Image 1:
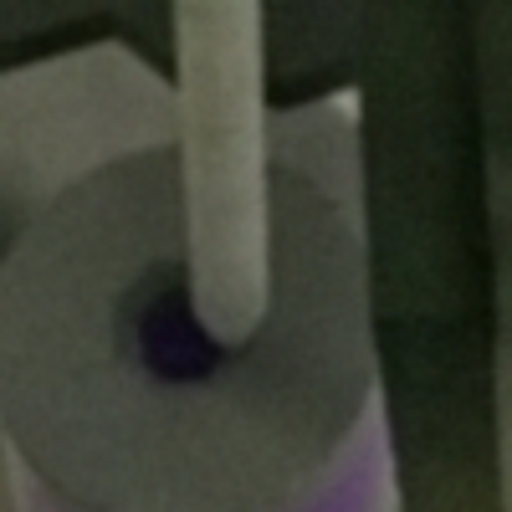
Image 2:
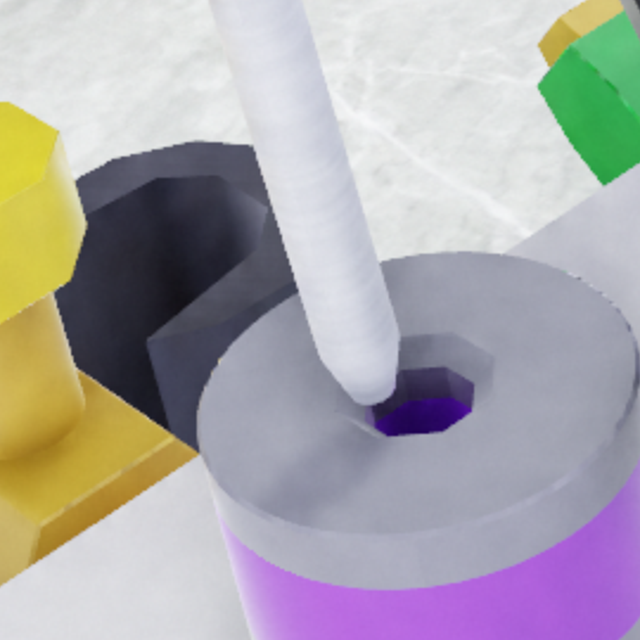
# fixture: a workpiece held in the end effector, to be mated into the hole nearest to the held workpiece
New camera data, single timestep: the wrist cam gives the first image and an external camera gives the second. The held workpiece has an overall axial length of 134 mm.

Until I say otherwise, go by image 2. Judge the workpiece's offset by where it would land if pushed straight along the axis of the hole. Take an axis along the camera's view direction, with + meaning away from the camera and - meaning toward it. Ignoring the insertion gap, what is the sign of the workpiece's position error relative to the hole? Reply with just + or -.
-

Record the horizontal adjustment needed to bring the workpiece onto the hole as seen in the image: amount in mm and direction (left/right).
3 mm right

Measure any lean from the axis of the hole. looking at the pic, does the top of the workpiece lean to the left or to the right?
left

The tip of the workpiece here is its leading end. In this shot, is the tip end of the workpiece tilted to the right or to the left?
It's tilted to the right.

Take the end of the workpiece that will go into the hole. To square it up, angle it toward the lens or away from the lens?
Toward the lens

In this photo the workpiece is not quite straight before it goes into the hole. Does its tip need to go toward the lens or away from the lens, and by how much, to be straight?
Toward the lens, 2°
